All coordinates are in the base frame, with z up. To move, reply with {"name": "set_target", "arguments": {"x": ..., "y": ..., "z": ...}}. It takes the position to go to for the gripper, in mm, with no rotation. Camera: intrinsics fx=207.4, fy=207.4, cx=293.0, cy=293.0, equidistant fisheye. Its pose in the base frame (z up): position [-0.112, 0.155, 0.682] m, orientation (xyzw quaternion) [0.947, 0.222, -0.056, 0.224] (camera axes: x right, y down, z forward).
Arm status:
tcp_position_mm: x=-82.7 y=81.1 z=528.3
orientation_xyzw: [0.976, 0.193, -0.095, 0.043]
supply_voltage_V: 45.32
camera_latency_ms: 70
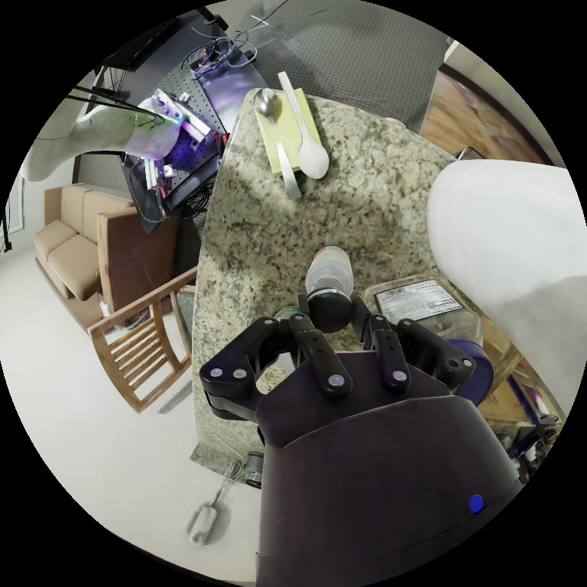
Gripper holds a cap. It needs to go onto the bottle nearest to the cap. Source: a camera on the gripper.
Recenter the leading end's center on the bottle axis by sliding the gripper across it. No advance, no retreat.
{"name": "set_target", "arguments": {"x": -84.3, "y": 83.5, "z": 528.3}}
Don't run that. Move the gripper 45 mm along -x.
{"name": "set_target", "arguments": {"x": -127.7, "y": 81.1, "z": 528.3}}
